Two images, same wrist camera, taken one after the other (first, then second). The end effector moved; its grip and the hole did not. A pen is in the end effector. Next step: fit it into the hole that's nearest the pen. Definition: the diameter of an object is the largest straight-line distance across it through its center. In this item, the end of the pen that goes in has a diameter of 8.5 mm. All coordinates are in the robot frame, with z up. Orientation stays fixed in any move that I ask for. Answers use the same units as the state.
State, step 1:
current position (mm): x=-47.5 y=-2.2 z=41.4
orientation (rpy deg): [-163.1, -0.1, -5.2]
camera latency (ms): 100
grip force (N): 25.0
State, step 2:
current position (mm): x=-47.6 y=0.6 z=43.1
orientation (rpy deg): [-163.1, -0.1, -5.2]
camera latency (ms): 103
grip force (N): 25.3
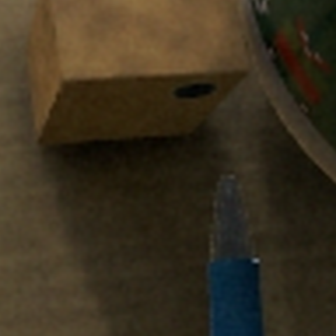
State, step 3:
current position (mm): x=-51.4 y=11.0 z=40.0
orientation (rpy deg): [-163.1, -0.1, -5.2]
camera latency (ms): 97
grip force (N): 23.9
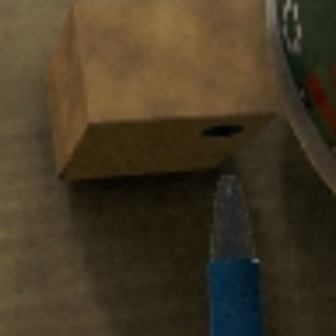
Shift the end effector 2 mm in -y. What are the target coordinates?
x=-51.4 y=9.0 z=40.0

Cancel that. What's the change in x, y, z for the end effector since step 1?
x=-3.9 y=13.2 z=-1.4
